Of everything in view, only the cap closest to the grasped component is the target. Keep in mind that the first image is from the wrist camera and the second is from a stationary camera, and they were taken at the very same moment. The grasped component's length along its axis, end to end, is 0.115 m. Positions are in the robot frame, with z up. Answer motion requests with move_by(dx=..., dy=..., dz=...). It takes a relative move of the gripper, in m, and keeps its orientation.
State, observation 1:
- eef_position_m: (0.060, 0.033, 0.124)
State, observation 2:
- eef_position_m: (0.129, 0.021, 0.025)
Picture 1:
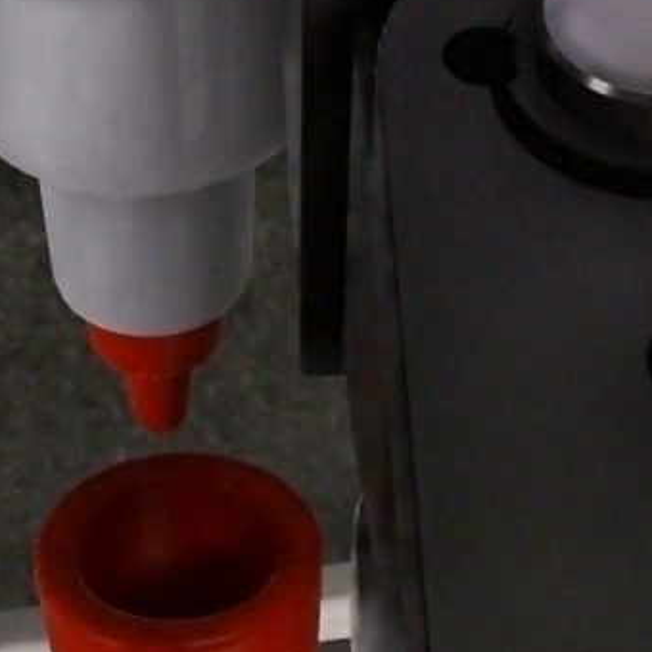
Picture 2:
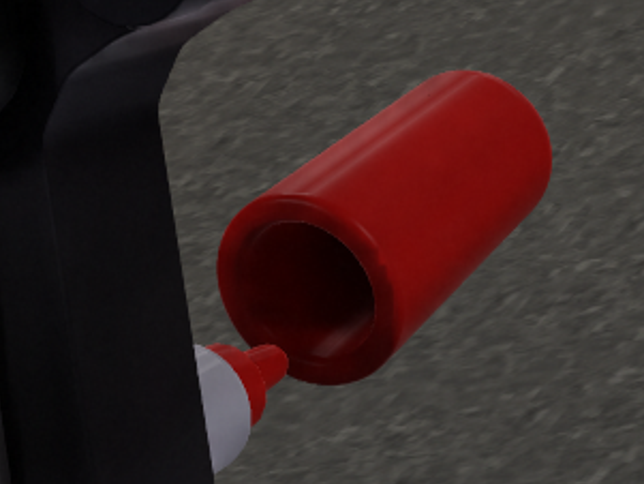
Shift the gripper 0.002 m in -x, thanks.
move_by(dx=-0.002, dy=0.000, dz=0.000)
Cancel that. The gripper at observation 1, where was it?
(0.060, 0.033, 0.124)
